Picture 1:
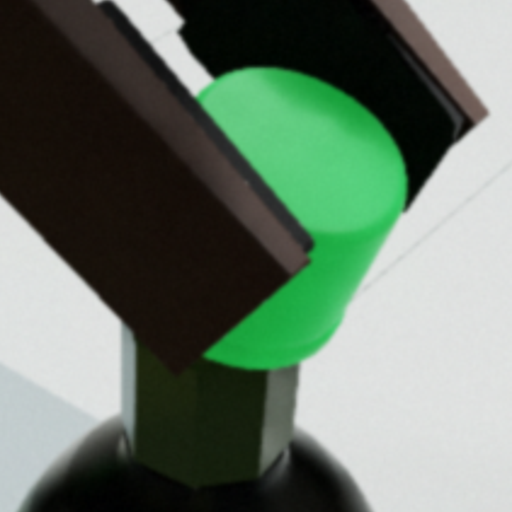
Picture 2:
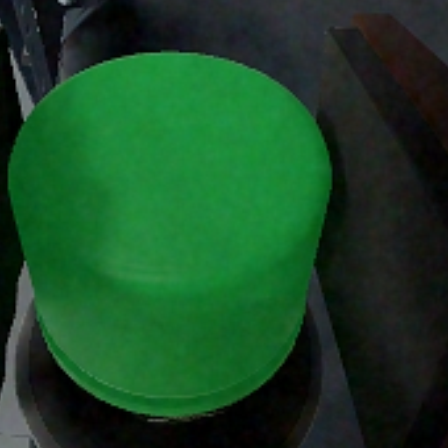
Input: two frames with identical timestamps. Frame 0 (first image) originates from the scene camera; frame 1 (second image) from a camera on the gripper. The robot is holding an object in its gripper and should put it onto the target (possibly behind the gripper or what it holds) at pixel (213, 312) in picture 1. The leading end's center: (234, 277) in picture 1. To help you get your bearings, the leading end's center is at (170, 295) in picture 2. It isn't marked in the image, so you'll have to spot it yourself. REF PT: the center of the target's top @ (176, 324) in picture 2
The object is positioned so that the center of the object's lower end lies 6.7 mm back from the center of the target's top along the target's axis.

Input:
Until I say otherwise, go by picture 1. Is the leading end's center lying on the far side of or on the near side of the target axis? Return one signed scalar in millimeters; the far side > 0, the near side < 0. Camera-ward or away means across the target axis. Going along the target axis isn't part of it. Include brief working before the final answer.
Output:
Leading end at (234, 277), target at (213, 312)
Gap along the axis ≈ 6.7 mm
Pushed straight on, it lands at (231, 316)
Its miss has a component of 3.0 px to the near side
Scale that way ≈ 4.67 px/mm
Offset = 3.0 / 4.67 = 0.6 mm
Answer: -0.6

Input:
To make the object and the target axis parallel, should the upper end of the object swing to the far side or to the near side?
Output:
Far side

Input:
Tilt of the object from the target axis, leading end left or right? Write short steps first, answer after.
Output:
Leading end at (234, 277)
20 mm back along its center line: (288, 175)
If it were straight, that would be at (243, 149)
The difference has a component of 45.9 px right
At about 8.16 px/mm, that's 45.9 / 8.16 = 5.6 mm
Its upper end leans asin(5.6 / 20) = 16° that way, so its leading end points left
Answer: Left

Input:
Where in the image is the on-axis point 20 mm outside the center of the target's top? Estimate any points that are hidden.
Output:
(221, 190)

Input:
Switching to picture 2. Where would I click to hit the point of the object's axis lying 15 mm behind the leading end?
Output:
(169, 217)

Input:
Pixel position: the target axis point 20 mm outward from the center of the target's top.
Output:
(181, 291)

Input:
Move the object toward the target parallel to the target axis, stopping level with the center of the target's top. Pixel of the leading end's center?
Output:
(169, 306)

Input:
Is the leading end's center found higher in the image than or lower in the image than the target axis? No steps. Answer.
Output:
Higher

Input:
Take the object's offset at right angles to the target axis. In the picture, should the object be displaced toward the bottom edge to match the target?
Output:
Yes
